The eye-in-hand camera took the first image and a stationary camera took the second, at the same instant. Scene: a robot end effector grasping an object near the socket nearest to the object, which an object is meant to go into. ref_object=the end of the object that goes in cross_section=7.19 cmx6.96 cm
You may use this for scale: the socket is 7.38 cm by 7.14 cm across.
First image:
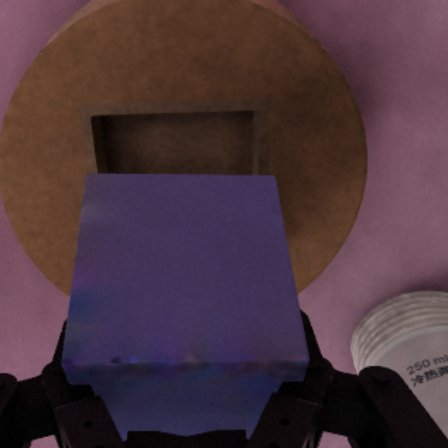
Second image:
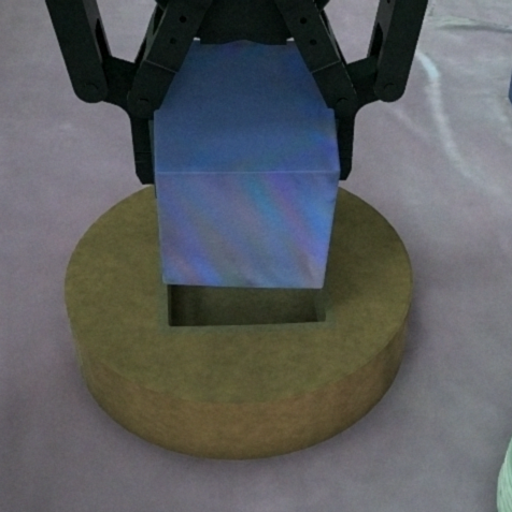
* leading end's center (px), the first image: (181, 243)
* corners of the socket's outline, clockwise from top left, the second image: (167, 221), (311, 216), (325, 321), (163, 330)
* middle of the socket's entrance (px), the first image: (180, 195)
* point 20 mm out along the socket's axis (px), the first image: (179, 217)
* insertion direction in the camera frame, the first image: [0.03, -0.62, 0.79]

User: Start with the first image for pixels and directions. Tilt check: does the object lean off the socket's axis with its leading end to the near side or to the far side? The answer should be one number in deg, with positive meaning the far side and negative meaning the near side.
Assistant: -15

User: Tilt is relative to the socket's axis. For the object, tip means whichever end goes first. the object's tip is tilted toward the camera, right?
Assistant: yes
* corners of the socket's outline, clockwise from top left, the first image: (90, 115), (266, 109), (255, 263), (108, 266)
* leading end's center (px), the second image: (243, 220)

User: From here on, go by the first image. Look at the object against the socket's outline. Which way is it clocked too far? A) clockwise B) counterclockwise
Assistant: A

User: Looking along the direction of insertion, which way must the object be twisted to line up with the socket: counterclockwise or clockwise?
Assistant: counterclockwise
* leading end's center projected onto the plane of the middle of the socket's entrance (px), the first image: (181, 203)
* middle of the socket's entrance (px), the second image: (243, 269)
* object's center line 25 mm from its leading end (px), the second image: (242, 186)

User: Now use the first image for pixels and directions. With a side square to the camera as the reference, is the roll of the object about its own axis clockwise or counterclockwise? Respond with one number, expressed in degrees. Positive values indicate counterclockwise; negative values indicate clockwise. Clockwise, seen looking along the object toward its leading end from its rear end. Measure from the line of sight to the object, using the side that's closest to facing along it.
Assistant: -2
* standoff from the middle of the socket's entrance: 33.8 mm

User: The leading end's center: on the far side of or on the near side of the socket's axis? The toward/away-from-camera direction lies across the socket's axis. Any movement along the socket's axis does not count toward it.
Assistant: far side

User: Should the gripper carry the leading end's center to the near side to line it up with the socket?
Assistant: yes
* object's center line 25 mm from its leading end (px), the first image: (181, 292)
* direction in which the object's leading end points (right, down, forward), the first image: [0.01, -0.80, 0.60]
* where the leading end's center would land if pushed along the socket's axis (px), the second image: (244, 274)

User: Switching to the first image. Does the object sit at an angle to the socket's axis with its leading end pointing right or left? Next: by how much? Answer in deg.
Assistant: 1° left

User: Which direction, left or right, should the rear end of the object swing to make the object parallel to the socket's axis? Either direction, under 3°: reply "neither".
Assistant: neither
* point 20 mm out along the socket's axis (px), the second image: (242, 237)

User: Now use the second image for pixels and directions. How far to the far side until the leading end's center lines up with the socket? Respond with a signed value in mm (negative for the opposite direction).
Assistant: 4.0

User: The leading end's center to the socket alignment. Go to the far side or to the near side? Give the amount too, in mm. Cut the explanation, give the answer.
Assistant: 4.0 mm to the far side
